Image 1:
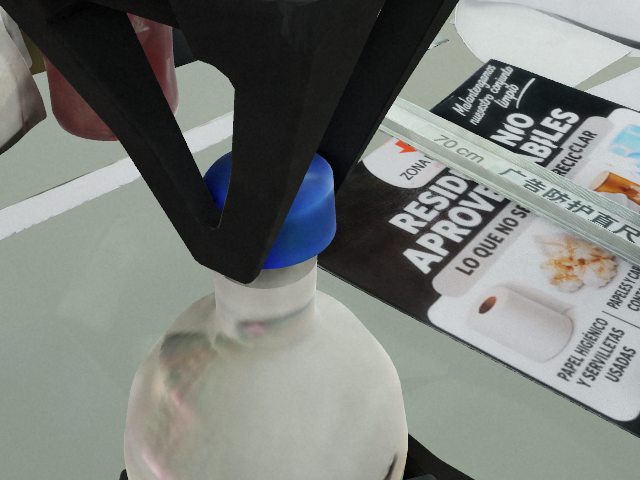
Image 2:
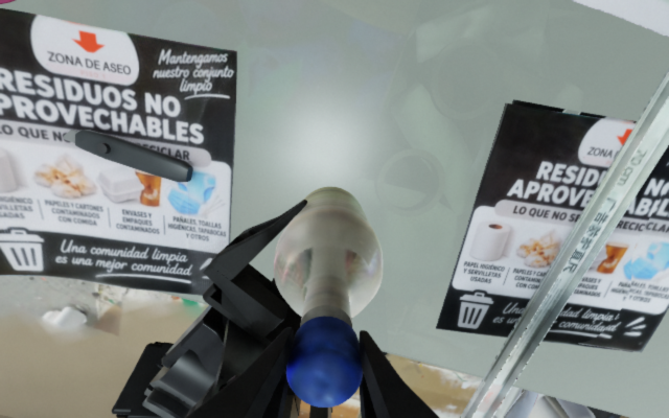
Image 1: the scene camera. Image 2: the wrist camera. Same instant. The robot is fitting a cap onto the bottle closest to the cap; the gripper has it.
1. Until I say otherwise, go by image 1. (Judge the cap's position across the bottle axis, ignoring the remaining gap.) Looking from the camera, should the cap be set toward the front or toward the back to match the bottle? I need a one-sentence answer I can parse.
It should be set toward the back.
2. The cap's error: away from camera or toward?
Toward the camera.
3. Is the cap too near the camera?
Yes
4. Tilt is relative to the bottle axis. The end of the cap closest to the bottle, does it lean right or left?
It leans right.
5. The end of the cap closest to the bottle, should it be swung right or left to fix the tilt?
It should be swung left.
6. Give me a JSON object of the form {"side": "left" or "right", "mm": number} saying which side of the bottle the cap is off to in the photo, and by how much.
{"side": "right", "mm": 1.9}
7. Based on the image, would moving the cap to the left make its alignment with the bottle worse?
No
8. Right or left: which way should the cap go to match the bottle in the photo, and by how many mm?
Left, 1.9 mm
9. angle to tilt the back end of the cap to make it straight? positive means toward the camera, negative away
+3°
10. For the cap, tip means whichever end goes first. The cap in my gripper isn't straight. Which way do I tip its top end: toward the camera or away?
Toward the camera.
